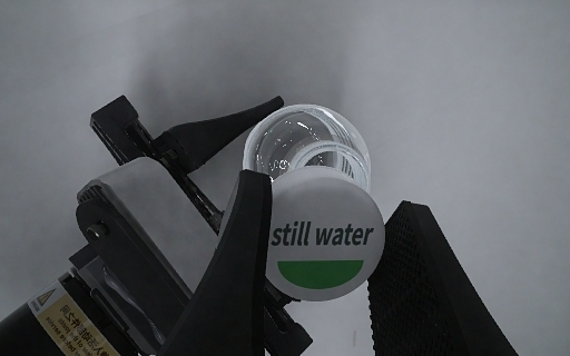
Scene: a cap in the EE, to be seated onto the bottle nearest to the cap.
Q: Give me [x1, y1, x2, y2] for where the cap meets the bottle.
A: [180, 80, 410, 310]
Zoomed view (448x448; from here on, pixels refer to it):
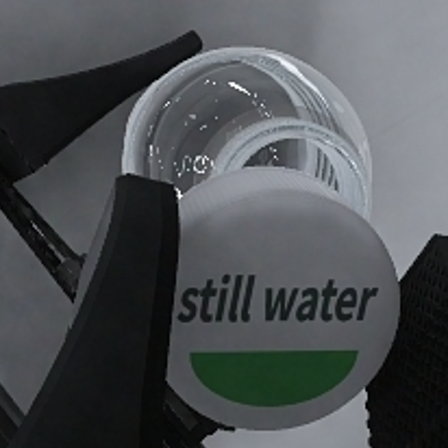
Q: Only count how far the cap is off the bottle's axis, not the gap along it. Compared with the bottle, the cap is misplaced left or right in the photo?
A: Left
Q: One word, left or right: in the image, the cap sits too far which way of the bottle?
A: left
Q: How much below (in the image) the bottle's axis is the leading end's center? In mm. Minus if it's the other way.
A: 6
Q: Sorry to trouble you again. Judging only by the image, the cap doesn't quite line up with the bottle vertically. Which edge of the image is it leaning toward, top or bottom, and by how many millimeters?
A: Bottom, 6 mm
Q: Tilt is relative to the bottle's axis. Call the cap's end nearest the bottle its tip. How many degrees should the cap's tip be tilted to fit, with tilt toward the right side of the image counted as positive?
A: 5°
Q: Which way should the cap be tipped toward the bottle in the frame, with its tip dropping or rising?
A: dropping
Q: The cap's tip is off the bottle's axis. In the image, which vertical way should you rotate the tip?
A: Down
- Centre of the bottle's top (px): (296, 203)
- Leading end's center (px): (257, 282)
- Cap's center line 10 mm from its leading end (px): (274, 310)
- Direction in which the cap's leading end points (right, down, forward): [-0.15, -0.25, 0.96]
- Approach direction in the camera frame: [-0.07, -0.10, 0.99]
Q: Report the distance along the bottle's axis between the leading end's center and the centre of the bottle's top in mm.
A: Unclear when looking along the axis: roughly 24 to 41 mm. A look from the side would help.
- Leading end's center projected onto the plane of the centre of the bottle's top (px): (231, 242)
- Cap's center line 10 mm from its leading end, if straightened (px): (267, 298)
